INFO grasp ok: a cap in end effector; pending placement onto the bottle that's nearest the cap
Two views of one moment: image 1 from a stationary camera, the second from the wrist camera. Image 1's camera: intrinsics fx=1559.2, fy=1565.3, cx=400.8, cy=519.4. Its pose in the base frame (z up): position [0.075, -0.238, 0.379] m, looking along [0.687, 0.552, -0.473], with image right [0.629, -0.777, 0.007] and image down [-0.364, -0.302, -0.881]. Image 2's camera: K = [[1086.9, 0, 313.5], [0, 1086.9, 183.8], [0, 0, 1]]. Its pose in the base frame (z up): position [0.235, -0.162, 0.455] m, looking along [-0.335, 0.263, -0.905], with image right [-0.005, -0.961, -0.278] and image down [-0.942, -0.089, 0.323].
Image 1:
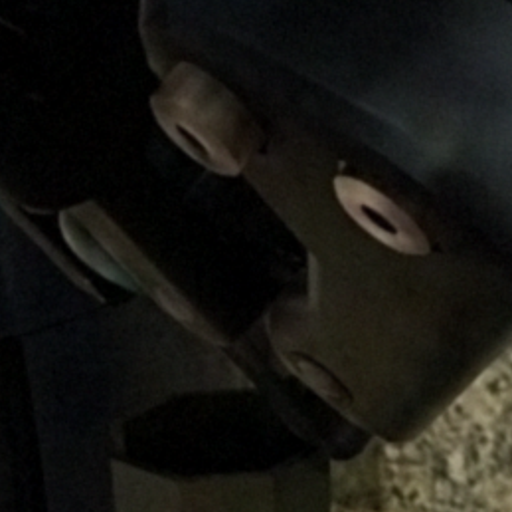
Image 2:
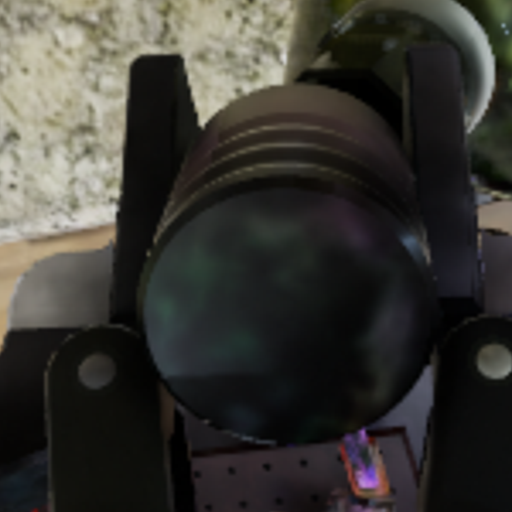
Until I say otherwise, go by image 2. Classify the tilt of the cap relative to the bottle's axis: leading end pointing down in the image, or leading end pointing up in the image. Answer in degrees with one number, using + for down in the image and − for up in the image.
-1.2

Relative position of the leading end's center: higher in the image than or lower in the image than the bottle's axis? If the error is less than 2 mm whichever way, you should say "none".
none
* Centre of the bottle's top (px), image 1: (219, 432)
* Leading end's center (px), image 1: (208, 232)
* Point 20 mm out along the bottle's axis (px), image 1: (210, 260)
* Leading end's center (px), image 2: (297, 197)
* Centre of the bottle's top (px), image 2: (342, 146)
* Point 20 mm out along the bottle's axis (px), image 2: (304, 190)
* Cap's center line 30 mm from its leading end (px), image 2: (289, 302)
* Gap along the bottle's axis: 23 mm
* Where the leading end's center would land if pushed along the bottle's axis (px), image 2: (342, 146)
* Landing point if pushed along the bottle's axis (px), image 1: (219, 431)
